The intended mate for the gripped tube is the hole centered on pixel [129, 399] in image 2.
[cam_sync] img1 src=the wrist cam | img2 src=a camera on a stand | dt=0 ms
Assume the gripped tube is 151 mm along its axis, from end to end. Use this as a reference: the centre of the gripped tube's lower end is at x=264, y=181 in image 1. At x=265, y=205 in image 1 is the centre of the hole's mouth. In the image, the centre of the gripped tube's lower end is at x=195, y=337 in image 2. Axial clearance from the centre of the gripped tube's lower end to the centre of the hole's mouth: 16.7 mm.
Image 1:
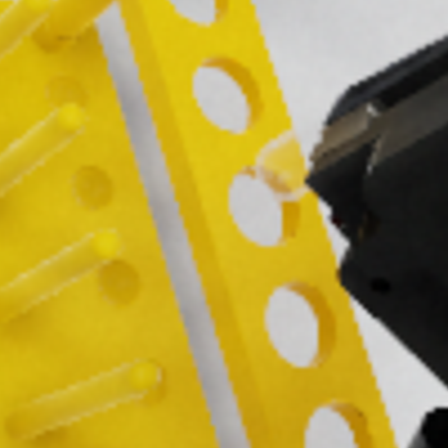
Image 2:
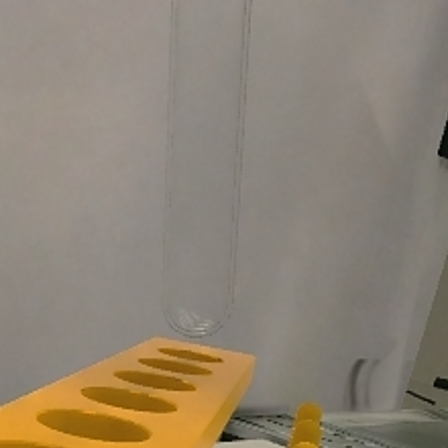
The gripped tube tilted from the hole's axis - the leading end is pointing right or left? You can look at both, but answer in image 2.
Right

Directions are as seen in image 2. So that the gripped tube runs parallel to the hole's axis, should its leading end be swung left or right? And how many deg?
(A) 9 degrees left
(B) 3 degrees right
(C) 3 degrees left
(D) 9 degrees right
A

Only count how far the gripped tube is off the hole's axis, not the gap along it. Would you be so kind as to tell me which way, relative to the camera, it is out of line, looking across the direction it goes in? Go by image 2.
Toward the camera

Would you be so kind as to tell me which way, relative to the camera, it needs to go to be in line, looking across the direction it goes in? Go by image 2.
Away from the camera
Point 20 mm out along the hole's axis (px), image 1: x=312, y=180
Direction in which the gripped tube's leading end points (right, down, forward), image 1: [-0.74, 0.44, 0.51]
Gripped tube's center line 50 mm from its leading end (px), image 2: x=207, y=80
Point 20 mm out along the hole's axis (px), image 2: x=146, y=311
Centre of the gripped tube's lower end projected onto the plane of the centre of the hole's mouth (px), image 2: x=179, y=412
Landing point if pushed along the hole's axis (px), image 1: x=226, y=203

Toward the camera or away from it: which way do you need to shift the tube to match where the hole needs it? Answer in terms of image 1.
Away

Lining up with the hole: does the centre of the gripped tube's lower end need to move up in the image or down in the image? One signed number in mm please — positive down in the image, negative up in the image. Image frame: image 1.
5.4
